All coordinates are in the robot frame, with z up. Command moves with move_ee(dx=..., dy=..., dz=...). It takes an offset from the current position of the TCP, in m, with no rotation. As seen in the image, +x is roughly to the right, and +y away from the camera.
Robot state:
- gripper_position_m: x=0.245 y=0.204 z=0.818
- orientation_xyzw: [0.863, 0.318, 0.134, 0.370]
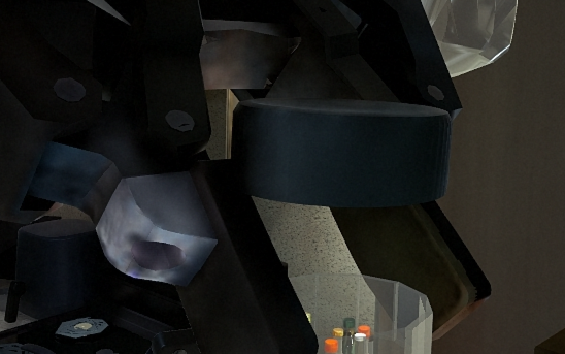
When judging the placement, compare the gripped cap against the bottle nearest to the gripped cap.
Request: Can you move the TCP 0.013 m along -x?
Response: move_ee(dx=-0.013, dy=0.000, dz=0.000)

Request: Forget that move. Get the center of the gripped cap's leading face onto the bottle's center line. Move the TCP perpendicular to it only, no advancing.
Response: move_ee(dx=0.001, dy=-0.004, dz=0.000)

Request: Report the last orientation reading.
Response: [0.863, 0.318, 0.134, 0.370]
